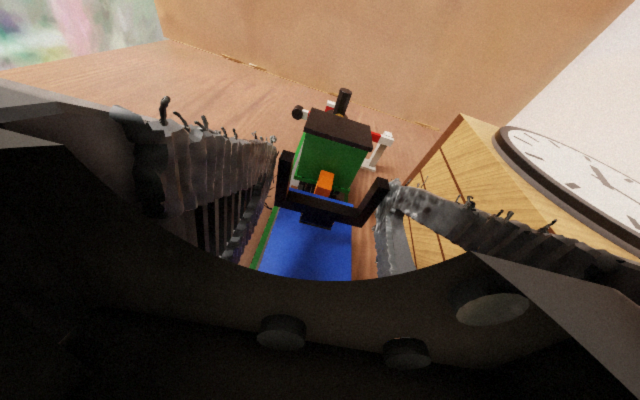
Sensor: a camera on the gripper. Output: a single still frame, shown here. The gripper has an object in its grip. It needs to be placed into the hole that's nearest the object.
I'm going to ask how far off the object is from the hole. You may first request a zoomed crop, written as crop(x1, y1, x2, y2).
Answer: crop(270, 160, 390, 280)
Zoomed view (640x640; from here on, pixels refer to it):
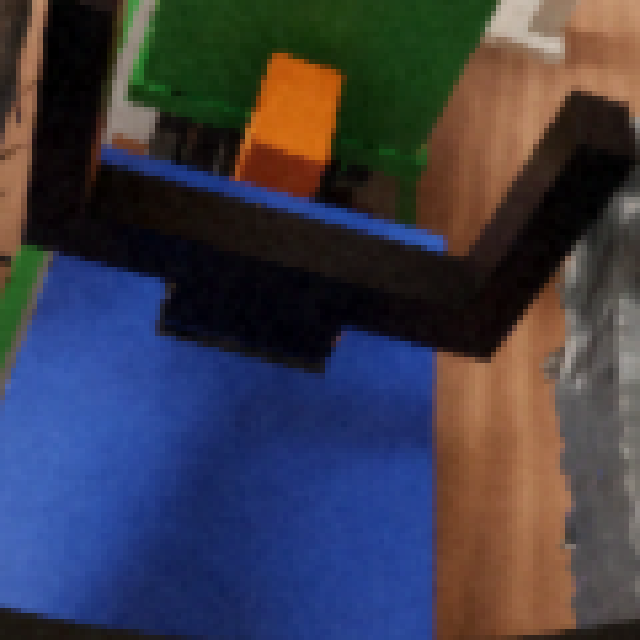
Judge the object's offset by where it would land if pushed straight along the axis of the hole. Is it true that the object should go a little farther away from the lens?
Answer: Yes
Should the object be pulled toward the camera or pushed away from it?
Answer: pushed
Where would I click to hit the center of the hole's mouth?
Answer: (246, 319)
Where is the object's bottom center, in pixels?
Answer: (246, 323)
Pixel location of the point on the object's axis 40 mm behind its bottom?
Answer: (345, 76)
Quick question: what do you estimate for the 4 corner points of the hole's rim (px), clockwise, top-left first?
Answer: (176, 273), (323, 311), (318, 367), (163, 328)
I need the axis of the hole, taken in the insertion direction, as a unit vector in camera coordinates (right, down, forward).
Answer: [-0.25, 0.64, 0.73]
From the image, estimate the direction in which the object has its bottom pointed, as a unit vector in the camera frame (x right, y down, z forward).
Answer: [-0.24, 0.64, 0.72]
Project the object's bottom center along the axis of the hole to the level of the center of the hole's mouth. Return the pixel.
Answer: (219, 386)
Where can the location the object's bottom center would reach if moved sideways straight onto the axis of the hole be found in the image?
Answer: (273, 255)
